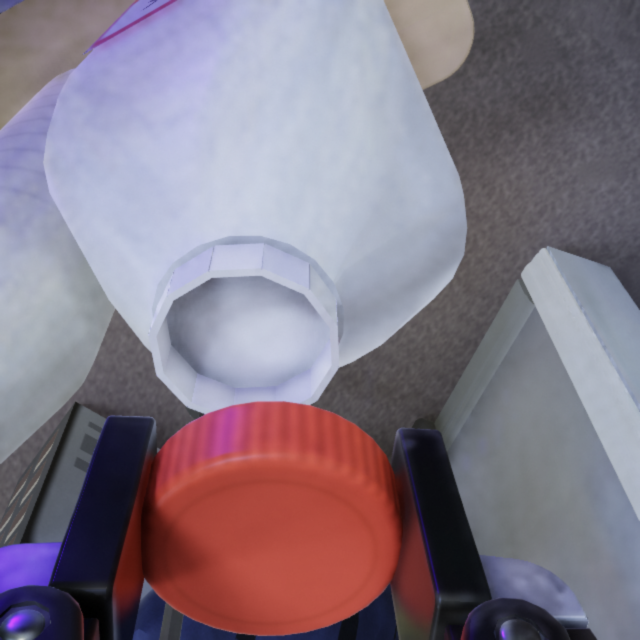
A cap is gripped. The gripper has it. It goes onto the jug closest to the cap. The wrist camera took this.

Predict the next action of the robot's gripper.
Move the cap 6.4 mm left and 10.6 mm toward the camera. Then push it straight on.
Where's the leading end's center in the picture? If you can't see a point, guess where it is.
[271, 492]
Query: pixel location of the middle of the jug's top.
[244, 350]
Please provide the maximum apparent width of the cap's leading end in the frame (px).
248 px
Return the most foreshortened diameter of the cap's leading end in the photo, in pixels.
177 px
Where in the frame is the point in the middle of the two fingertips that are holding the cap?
[273, 466]
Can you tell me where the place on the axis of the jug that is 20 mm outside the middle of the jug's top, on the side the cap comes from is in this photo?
[236, 425]
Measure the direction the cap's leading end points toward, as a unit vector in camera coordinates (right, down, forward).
[-0.03, -0.55, 0.84]
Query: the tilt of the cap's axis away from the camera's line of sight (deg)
46°
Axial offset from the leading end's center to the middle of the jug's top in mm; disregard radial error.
23.6 mm
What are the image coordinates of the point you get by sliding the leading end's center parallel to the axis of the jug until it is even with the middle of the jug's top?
[276, 399]
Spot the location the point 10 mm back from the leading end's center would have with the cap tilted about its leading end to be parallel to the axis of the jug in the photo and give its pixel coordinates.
[269, 541]
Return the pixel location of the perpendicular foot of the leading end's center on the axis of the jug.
[234, 440]
